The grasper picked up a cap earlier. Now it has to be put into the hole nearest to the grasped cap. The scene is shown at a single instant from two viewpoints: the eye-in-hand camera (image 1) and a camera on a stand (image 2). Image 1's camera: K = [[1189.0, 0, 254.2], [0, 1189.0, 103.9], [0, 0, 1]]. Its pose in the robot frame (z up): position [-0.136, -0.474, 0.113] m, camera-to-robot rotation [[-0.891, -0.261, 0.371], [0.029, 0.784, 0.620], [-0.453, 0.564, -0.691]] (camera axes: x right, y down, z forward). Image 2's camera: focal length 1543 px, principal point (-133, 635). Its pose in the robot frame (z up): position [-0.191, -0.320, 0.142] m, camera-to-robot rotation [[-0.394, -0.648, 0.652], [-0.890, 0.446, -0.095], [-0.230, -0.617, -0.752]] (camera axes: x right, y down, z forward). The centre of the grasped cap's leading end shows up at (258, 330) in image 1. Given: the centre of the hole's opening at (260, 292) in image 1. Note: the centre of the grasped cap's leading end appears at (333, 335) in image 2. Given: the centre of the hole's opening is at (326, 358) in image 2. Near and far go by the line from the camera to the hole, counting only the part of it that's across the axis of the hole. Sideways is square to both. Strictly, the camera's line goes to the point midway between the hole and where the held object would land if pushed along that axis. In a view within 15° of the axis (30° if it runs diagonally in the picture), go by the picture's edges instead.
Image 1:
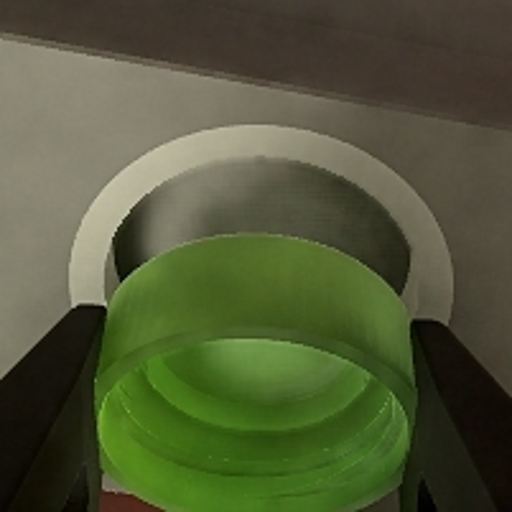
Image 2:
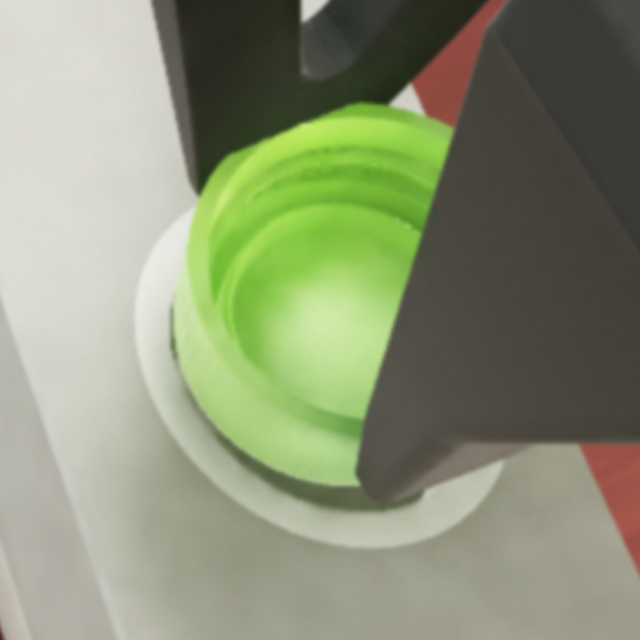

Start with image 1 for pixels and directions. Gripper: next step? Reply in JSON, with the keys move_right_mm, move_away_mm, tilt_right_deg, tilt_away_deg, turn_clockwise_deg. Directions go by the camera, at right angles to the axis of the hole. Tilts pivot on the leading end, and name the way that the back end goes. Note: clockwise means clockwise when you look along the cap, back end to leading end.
{"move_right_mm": 0.2, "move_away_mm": -1.7, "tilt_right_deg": 0, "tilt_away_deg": -15, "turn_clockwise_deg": 0}
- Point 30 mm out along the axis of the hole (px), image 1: (256, 500)
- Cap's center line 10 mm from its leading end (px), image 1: (255, 413)
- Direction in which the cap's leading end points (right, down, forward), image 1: [0.02, -0.62, 0.78]
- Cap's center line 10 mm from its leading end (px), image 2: (362, 281)
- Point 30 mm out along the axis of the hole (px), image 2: (507, 149)
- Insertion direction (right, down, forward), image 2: [-0.19, 0.37, 0.91]
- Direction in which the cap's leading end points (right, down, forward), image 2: [0.04, 0.28, 0.96]
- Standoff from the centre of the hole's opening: 4.4 mm
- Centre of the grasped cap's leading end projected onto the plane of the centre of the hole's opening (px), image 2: (311, 361)
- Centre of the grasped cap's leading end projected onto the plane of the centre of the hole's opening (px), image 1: (258, 305)
